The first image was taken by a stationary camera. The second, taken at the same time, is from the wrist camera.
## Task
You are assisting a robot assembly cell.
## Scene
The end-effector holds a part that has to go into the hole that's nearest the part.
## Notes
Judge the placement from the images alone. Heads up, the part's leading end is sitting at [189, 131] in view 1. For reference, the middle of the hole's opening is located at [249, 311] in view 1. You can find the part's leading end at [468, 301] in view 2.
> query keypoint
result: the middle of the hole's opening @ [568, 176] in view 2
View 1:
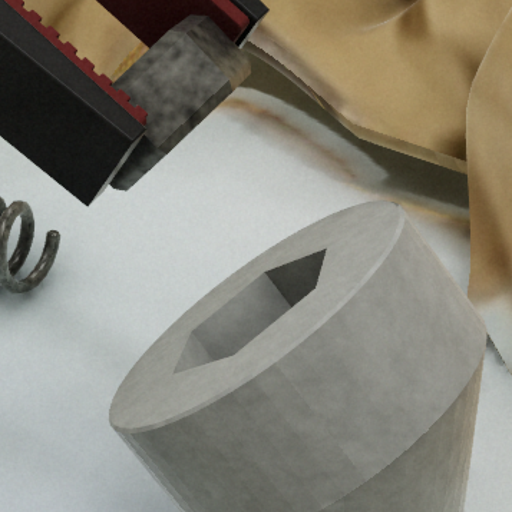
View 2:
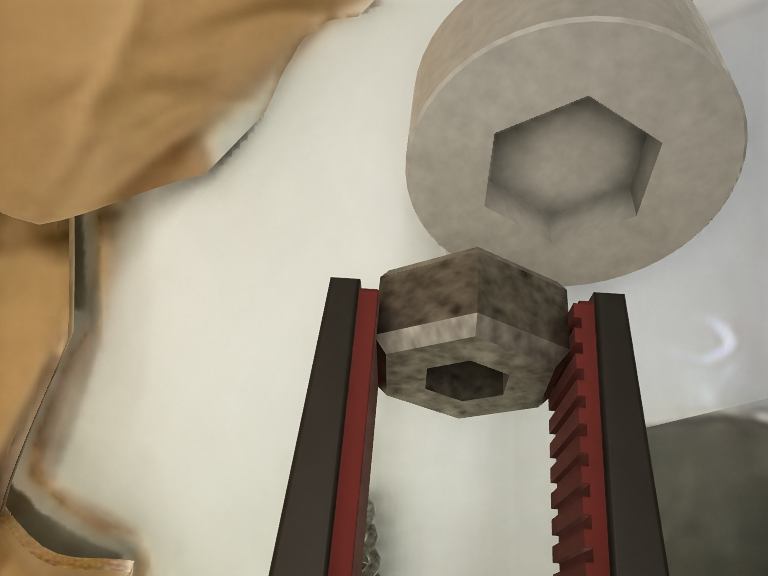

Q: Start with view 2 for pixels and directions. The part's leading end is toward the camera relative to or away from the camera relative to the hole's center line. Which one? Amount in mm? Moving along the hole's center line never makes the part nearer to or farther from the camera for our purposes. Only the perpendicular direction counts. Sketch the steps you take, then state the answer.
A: View 2: leading end at [468, 301], hole at [568, 176]
View 1: leading end at [189, 131], hole at [249, 311]
Let g be the gap along the axis, d the offset away from view 2's camera, and s the offset to the right in view 2
s ≈ -19.5 mm
In view 2 it looks 18.5 mm out along the axis: 0.62 g + 0.78 d + 0.09 s = 18.5
In view 1 it looks 33.1 mm out along the axis: 0.97 g + 0.17 d - 0.19 s = 33.1
Solving: g = 29.9 mm, d = 2.2 mm
Answer: Away, 2.2 mm
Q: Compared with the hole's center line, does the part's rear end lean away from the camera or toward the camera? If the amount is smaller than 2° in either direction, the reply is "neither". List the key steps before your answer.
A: If it were straight, the part would be seen about 48° from end-on
It's seen about 57° from end-on
Its rear end leans 57 - 48 = 9° away from the camera, so its leading end points toward the camera
Answer: Away
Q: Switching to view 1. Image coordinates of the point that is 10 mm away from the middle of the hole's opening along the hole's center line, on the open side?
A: [216, 267]
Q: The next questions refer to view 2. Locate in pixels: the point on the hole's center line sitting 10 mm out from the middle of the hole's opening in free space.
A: [573, 209]
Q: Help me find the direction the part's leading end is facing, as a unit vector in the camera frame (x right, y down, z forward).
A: [0.09, -0.83, 0.55]
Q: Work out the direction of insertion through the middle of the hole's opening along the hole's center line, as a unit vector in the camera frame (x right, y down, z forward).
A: [0.09, -0.73, 0.68]
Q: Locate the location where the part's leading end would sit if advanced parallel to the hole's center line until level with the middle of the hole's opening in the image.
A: [469, 193]
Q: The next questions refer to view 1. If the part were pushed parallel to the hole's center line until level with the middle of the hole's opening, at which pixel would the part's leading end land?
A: [284, 257]
